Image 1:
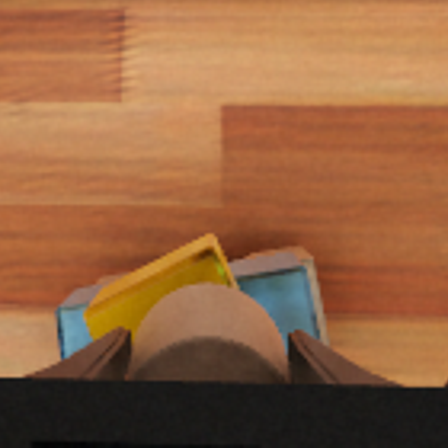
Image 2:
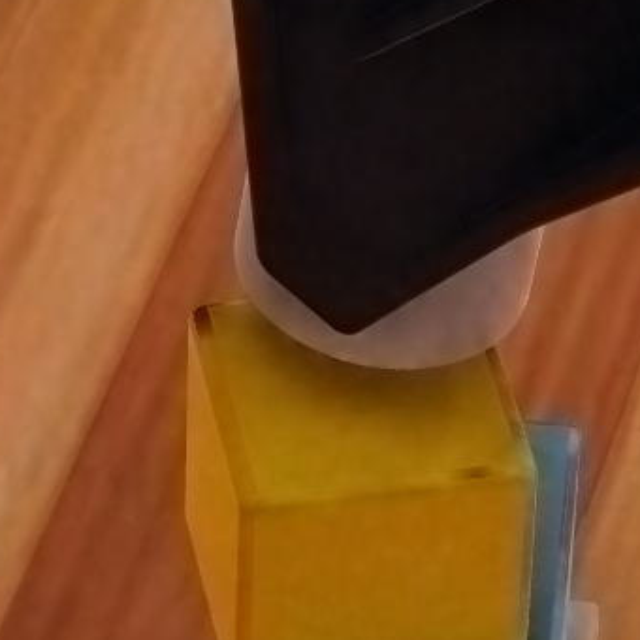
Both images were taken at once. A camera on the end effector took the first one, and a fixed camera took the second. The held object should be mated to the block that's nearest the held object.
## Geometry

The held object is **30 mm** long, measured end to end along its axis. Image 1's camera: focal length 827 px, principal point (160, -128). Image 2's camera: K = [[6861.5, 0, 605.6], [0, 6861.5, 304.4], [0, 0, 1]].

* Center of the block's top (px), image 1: (178, 352)
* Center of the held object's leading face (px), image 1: (208, 366)
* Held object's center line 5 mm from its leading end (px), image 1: (208, 376)
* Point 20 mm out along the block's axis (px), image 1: (174, 379)
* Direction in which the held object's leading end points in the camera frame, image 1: [0.06, 0.20, 0.98]
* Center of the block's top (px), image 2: (361, 383)
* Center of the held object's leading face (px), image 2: (381, 271)
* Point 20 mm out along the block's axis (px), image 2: (368, 227)
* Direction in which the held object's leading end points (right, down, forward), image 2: [-0.17, 0.73, 0.67]
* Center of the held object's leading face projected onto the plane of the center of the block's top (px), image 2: (377, 345)
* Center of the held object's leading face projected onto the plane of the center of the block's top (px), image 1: (208, 353)
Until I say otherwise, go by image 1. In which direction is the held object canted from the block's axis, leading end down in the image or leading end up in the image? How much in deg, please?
Up, 7°
